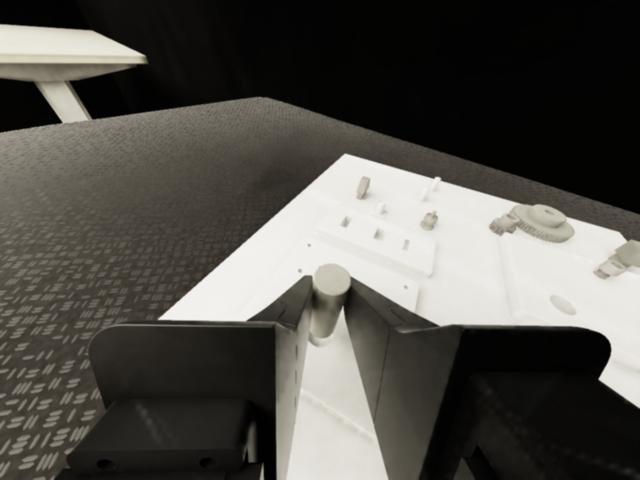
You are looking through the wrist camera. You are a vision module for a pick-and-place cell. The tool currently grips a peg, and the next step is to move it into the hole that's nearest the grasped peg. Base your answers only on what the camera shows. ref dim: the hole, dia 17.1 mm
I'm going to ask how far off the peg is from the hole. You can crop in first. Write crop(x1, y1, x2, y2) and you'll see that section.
crop(260, 240, 390, 370)
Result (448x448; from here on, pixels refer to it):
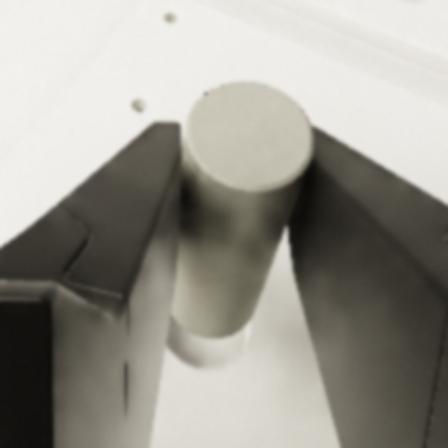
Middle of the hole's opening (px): x=205, y=320
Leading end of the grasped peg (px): x=211, y=291
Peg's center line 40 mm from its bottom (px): x=240, y=170
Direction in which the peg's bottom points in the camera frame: [-0.09, 0.69, 0.72]
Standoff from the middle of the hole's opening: 18 mm
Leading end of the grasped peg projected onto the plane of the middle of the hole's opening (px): x=203, y=331
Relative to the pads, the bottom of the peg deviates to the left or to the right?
Left
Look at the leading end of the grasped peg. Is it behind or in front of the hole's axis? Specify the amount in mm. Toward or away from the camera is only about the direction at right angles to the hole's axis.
In front, 2 mm
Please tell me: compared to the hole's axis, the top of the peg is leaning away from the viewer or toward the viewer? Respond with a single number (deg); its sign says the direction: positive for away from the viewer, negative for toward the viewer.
-1
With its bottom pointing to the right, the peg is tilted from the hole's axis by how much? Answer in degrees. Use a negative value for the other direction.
-1
